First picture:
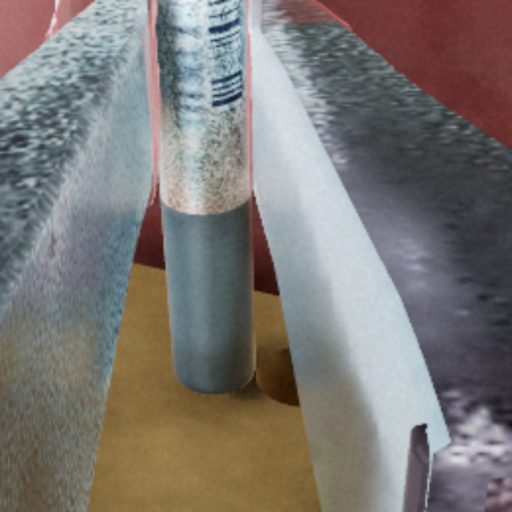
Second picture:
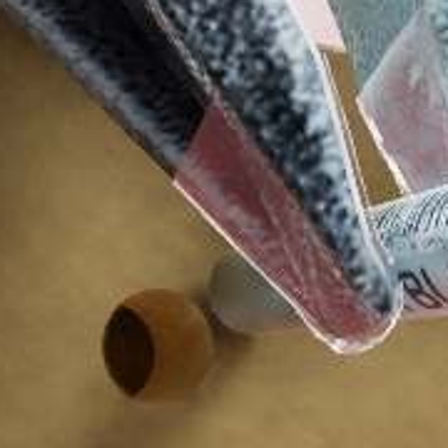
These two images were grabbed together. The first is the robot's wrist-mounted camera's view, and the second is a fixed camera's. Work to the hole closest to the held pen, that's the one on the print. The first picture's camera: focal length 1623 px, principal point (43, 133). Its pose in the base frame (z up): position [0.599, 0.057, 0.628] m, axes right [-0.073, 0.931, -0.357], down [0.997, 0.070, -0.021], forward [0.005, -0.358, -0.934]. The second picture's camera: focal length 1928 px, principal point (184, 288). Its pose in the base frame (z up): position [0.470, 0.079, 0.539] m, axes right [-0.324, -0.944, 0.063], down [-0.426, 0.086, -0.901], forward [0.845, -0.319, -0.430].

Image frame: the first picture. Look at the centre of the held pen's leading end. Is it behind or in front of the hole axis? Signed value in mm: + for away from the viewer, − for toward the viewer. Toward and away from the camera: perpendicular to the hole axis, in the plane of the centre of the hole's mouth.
-1.9
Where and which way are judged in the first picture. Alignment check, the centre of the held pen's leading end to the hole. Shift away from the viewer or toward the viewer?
away
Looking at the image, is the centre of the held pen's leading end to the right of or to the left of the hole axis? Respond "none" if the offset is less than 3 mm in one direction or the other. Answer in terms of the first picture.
left
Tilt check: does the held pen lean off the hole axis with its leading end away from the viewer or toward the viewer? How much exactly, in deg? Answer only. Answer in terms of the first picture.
0°
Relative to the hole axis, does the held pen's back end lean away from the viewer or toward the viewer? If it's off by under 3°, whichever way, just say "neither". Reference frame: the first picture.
neither
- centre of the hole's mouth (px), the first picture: (307, 375)
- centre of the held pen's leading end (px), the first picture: (214, 373)
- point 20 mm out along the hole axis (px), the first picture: (300, 214)
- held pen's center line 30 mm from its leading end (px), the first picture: (202, 123)
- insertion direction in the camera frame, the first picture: [0.11, 0.88, 0.46]
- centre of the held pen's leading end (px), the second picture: (248, 290)
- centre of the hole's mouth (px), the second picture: (158, 346)
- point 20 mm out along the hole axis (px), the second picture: (228, 337)
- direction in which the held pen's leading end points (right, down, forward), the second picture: [-0.29, 0.06, 0.95]
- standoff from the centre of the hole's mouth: 2.2 mm
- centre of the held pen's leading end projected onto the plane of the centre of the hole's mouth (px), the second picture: (241, 291)
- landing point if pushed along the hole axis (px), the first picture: (215, 389)
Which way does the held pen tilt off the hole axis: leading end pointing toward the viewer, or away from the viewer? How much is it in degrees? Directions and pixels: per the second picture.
away, 1°
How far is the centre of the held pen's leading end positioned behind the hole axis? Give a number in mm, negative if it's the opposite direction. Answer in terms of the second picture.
9.2
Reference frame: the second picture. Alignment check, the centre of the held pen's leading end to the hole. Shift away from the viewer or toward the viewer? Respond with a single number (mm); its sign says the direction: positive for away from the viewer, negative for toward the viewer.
-9.2
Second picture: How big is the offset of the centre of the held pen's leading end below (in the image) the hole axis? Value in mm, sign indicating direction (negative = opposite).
-3.9
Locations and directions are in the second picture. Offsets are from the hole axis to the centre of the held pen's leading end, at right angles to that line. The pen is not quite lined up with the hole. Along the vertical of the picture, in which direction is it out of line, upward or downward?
Upward
